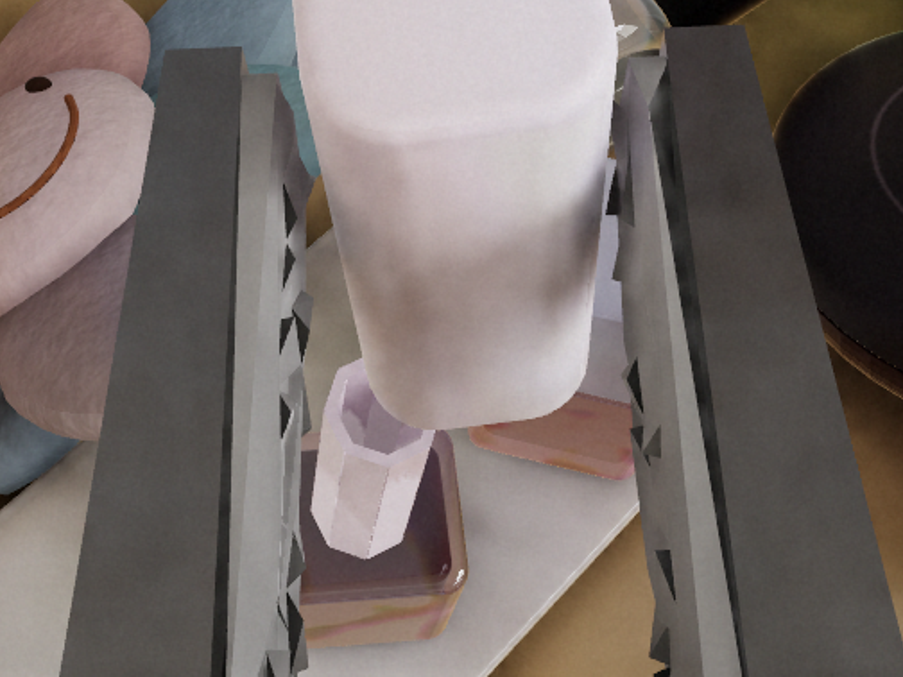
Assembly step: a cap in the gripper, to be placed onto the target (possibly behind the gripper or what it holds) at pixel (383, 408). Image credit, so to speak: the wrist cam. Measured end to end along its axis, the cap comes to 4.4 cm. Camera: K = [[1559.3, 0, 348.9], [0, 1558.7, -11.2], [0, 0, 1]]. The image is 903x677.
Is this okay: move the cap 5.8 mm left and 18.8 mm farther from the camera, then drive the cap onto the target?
No. Swing the cap's rear end 8° right and 3° farther from the camera, pivoting on its bottom. Then make that move, and slide it straight on.
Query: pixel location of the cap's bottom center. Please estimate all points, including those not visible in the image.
[470, 320]
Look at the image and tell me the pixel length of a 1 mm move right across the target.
8.4
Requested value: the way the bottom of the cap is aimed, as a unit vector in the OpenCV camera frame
[0.09, 0.56, 0.82]
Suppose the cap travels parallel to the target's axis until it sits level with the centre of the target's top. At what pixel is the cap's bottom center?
[393, 578]
